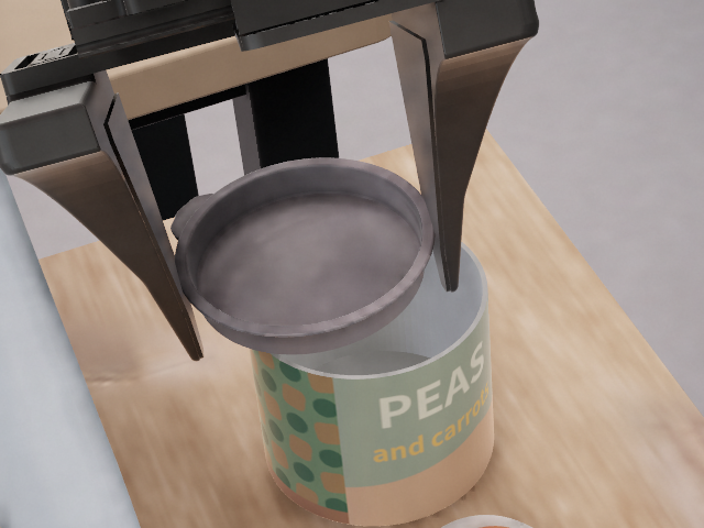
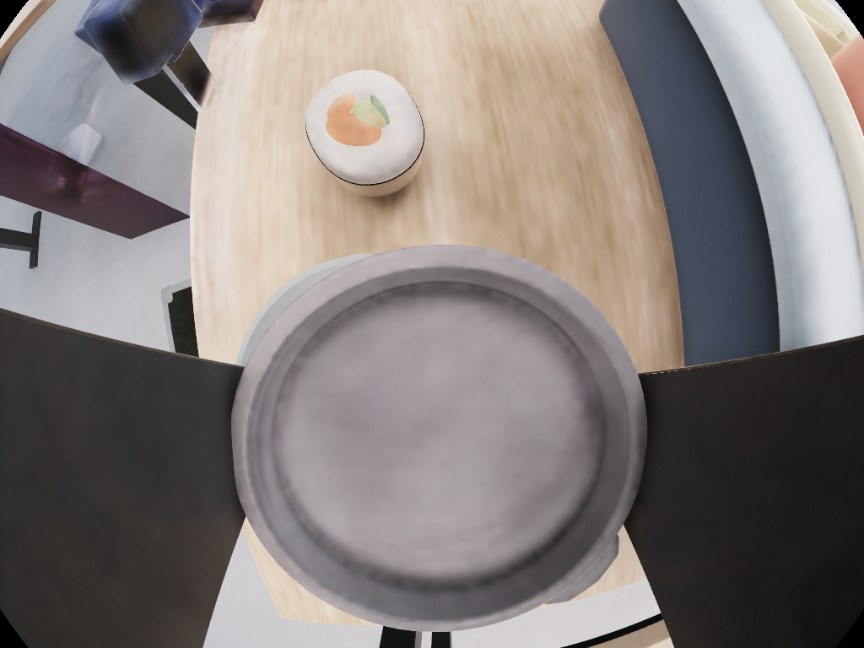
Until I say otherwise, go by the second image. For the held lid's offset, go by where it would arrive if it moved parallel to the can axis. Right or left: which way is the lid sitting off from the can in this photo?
right

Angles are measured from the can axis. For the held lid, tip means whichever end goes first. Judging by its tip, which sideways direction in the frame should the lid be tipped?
Right

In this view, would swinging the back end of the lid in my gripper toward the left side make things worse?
No

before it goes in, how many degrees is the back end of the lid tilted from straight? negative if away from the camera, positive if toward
+2°

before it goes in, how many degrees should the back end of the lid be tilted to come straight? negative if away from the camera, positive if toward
-2°
